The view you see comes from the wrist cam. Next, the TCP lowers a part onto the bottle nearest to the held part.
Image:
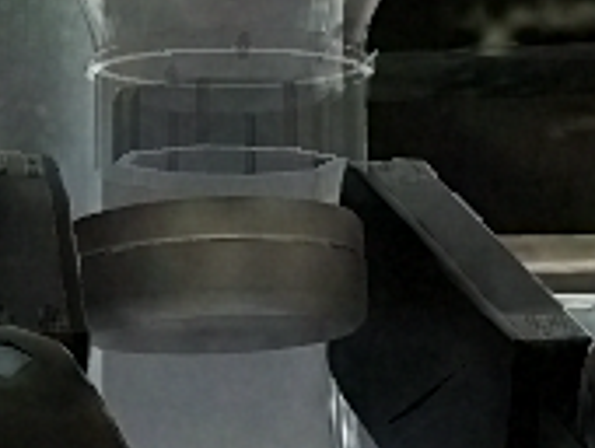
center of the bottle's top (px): (228, 162)
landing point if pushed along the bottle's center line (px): (206, 158)
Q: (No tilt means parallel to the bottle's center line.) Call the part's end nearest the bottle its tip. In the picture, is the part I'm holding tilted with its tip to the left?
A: Yes
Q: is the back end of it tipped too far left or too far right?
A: right
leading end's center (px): (207, 227)
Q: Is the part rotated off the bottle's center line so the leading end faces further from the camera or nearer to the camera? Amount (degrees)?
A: 5° further
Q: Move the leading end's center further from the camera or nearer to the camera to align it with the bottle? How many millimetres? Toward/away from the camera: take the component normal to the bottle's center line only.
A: Unclear from this view: probably between 6.0 mm nearer and 4.0 mm further. I'd look again from closer, or from another side.
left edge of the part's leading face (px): (57, 235)
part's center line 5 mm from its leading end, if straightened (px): (208, 284)
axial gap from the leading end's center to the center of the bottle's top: 6.1 mm
